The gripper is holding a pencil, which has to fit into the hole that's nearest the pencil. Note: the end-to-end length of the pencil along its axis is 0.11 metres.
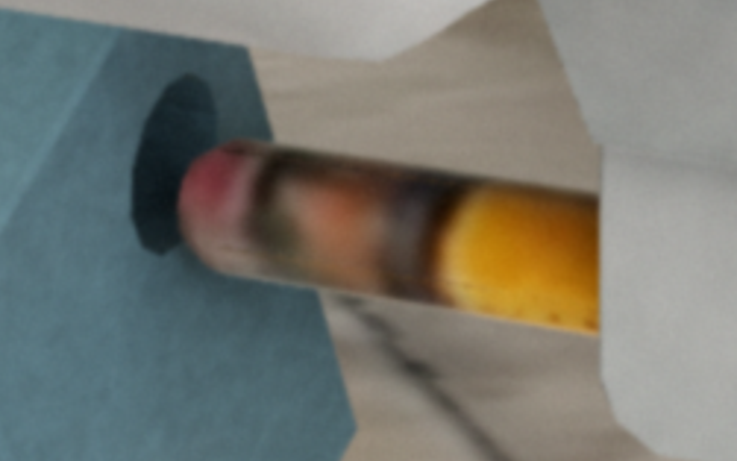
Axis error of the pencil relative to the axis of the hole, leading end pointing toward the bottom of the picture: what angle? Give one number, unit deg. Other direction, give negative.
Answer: 3.0

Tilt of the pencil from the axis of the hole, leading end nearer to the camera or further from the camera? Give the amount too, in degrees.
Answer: 1.8° further

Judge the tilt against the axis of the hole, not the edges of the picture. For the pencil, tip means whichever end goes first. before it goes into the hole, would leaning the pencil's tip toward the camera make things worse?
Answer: no

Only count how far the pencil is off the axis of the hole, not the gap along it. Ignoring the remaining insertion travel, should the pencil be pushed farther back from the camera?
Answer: No.

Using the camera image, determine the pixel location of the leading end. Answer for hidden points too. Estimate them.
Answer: (200, 200)

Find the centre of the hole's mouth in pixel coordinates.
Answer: (175, 164)

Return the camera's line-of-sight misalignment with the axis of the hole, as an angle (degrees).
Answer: 64.5

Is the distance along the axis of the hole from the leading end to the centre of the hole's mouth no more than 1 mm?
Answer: Yes

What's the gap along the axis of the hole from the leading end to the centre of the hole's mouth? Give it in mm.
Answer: 0.5 mm

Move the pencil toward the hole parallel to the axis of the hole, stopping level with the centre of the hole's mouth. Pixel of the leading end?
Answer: (193, 199)
